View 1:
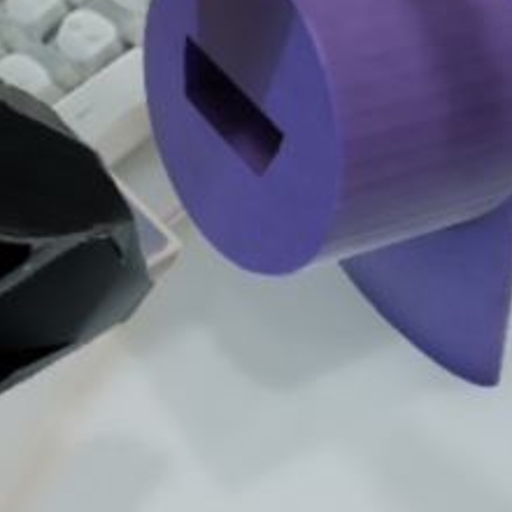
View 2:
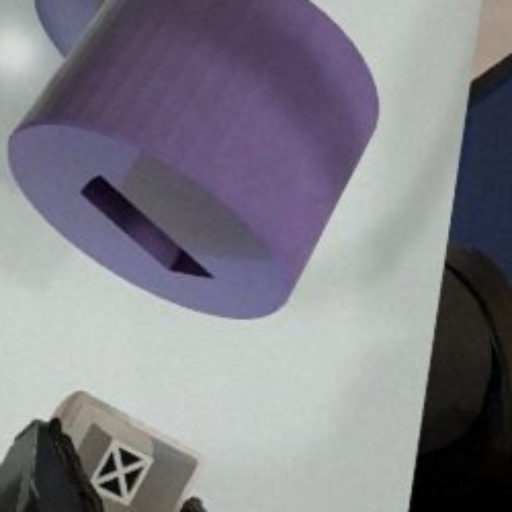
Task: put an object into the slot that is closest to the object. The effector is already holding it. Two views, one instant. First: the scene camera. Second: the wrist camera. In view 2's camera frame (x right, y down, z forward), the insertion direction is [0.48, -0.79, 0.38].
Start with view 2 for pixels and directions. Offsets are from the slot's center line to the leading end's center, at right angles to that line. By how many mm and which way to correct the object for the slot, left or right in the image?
13 mm left
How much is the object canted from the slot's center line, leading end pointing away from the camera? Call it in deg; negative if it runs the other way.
-14
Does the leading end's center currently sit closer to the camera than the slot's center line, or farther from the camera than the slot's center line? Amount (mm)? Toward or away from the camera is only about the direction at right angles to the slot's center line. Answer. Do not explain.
farther, 6 mm
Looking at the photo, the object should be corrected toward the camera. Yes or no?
Yes
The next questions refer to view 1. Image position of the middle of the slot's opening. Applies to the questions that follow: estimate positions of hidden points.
[226, 108]
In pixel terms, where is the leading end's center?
[124, 206]
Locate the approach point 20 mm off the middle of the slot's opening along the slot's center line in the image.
[96, 139]
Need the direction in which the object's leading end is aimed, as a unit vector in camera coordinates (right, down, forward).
[0.84, -0.42, 0.33]
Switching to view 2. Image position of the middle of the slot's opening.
[142, 230]
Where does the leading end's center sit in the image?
[134, 417]
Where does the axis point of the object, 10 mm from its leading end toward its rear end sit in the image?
[99, 479]
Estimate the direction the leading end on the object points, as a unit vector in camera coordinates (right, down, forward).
[0.48, -0.86, 0.14]
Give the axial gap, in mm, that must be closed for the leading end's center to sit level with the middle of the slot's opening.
23 mm
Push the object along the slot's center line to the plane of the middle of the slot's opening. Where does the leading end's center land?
[207, 284]
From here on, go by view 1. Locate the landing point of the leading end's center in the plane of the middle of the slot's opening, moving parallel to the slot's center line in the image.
[285, 164]
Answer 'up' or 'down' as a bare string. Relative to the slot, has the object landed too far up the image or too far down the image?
down
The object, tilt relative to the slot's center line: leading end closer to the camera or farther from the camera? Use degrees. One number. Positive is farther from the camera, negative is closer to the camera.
-3
